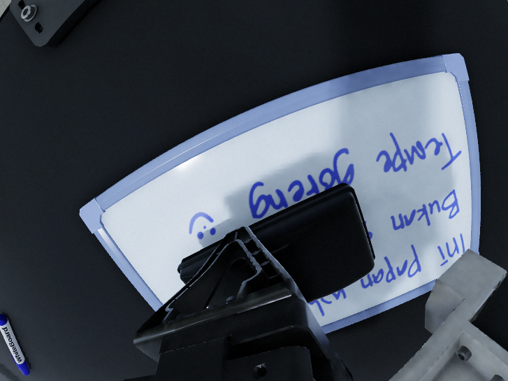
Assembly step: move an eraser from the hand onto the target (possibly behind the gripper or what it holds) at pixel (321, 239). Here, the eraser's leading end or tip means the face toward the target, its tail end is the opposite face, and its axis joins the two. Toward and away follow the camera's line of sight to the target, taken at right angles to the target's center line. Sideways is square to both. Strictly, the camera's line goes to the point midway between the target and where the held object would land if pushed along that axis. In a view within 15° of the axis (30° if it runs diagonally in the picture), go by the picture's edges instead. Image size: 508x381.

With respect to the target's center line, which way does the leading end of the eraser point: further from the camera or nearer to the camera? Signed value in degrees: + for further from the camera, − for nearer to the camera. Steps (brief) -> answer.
Leading end at x=277, y=256
10 mm back along its center line: x=278, y=266
If it were straight, that would be at x=278, y=265
The difference has a component of 1.5 px further from the camera
At about 1.45 px/mm, that's 1.5 / 1.45 = 1.0 mm
Its tail end leans asin(1.0 / 10) = 6° that way, so its leading end points nearer to the camera
Answer: -6
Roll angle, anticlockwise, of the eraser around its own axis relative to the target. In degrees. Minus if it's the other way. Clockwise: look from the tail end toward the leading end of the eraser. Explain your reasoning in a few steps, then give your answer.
Across its leading end, its midline runs from x=203, y=288 to x=360, y=219
Matched to the target, that would run from x=200, y=283 to x=362, y=225
So it's rolled about 5° anticlockwise
Answer: 5
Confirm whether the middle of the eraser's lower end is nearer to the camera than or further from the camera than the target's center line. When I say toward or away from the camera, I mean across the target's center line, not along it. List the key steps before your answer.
Leading end at x=277, y=256, target at x=321, y=239
Gap along the axis ≈ 26.0 mm
Pushed straight on, it lands at x=273, y=236
Its miss has a component of 18.5 px nearer to the camera
Scale that way ≈ 1.25 px/mm
Offset = 18.5 / 1.25 = 14.8 mm
Answer: Nearer
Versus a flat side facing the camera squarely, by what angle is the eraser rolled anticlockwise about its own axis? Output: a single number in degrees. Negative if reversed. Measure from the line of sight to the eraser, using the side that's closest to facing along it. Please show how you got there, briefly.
Across its leading end, its midline runs from x=203, y=288 to x=360, y=219
Square to the camera, that would run from x=191, y=268 to x=363, y=243
So it's rolled about 19° anticlockwise
Answer: 19
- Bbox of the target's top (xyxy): [95, 69, 470, 361]
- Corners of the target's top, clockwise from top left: x=95, y=214, x=455, y=69, x=470, y=264, x=212, y=361
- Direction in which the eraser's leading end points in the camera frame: [-0.04, -0.62, 0.78]
